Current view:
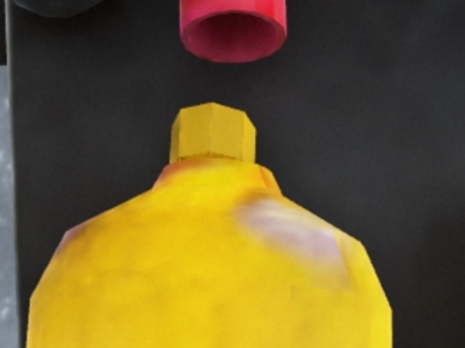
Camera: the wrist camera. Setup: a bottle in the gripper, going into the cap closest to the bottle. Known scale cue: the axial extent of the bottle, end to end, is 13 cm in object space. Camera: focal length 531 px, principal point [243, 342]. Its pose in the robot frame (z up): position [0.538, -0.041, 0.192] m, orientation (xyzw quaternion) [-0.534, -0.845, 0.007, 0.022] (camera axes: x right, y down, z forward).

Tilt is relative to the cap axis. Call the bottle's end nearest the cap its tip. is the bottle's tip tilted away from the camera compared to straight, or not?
yes

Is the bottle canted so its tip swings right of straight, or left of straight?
Right

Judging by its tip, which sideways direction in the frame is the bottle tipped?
Right

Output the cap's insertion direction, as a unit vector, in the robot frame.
[-0.90, -0.43, 0.08]

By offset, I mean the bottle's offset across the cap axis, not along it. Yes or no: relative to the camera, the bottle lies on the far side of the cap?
No

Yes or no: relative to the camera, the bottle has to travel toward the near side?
No

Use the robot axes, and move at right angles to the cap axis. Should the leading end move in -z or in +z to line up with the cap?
-z

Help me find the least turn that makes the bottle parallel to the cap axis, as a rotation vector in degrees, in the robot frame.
[-5, 11, 3]

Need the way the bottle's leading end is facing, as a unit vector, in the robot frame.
[-0.91, -0.39, -0.12]

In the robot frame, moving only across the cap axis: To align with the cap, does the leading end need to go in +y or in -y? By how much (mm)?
3 mm +y

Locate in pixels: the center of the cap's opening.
[233, 37]

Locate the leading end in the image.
[213, 127]

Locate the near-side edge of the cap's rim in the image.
[234, 12]

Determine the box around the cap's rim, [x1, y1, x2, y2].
[189, 12, 278, 59]

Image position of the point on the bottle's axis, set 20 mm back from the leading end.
[208, 231]

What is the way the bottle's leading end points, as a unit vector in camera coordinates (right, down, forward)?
[0.04, -0.99, 0.16]

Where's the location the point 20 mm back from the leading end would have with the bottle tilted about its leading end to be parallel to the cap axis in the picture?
[214, 237]

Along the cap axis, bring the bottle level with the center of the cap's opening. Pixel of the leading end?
[213, 29]
